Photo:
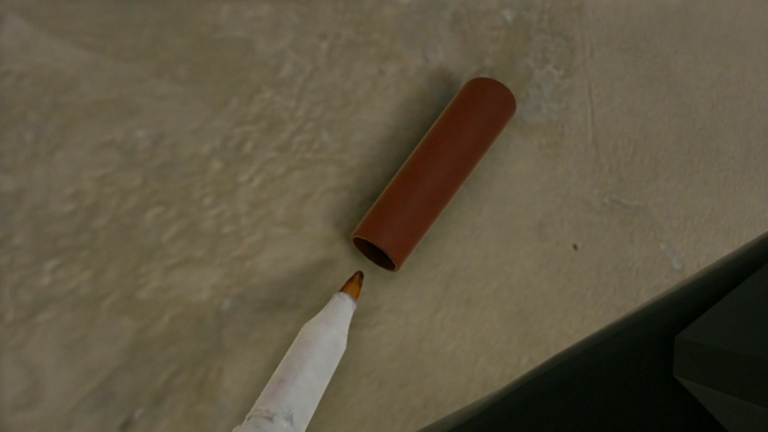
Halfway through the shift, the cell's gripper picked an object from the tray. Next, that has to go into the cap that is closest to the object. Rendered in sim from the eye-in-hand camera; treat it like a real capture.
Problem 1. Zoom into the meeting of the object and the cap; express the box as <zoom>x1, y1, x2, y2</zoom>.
<zoom>210, 180, 450, 420</zoom>
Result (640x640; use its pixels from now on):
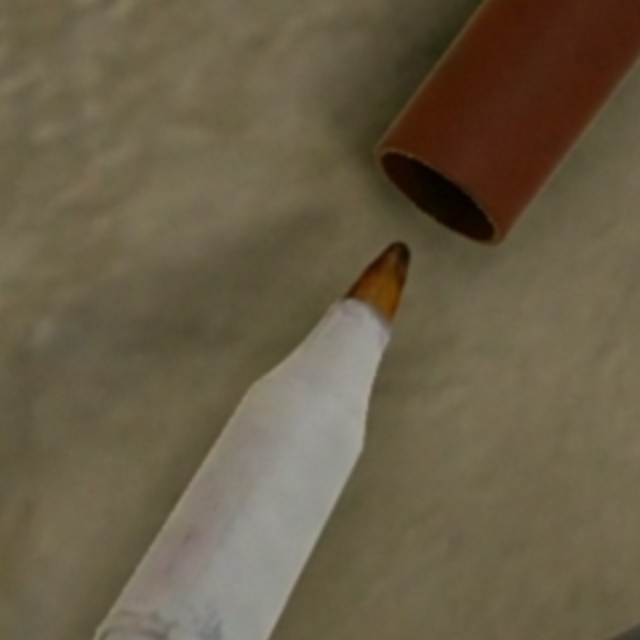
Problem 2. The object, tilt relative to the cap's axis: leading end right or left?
Left
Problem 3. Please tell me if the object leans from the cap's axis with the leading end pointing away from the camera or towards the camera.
Away
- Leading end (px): [402, 245]
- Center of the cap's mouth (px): [437, 196]
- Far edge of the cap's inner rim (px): [426, 212]
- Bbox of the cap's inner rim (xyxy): [382, 152, 494, 240]
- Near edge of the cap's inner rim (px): [450, 180]
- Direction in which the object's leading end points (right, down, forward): [0.36, -0.62, 0.70]
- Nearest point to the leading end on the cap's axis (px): [405, 239]
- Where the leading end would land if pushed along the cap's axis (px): [434, 203]
